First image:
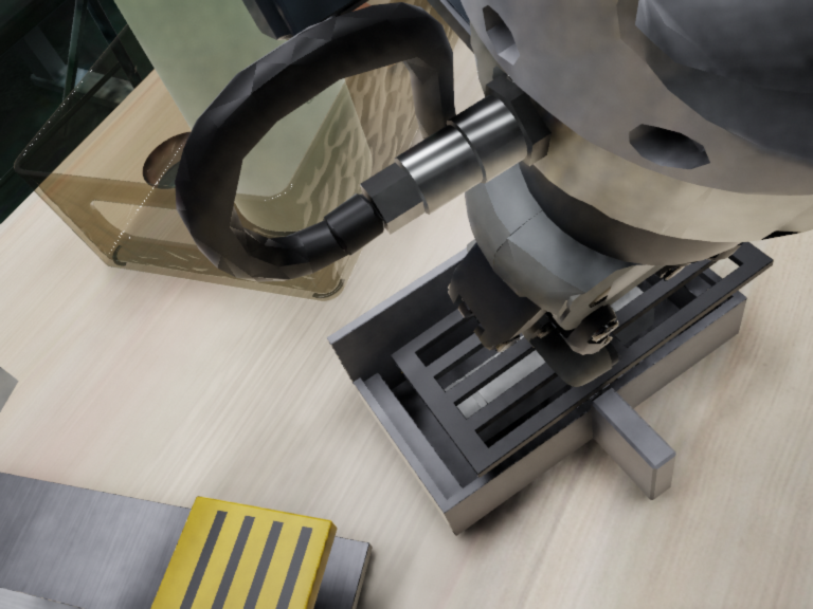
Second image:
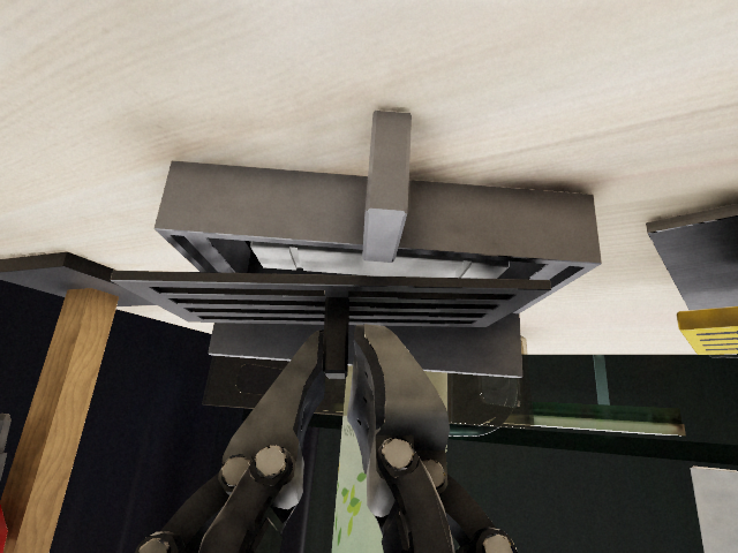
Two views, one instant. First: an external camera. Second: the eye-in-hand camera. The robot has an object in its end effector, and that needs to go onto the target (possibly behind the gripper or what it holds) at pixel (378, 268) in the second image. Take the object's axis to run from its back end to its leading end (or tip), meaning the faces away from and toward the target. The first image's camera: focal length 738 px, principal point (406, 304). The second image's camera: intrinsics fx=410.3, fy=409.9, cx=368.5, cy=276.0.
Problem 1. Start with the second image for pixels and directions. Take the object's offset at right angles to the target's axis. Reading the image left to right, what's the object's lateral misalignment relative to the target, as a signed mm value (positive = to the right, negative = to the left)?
-14.3 mm
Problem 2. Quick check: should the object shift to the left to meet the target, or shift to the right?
It should shift to the right.
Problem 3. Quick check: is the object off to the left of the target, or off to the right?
It's off to the left.
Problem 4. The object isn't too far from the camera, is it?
No, it isn't.
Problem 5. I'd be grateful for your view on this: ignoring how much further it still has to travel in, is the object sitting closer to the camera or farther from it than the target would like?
closer
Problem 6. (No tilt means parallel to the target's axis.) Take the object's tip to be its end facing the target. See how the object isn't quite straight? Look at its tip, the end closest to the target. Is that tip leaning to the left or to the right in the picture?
Left
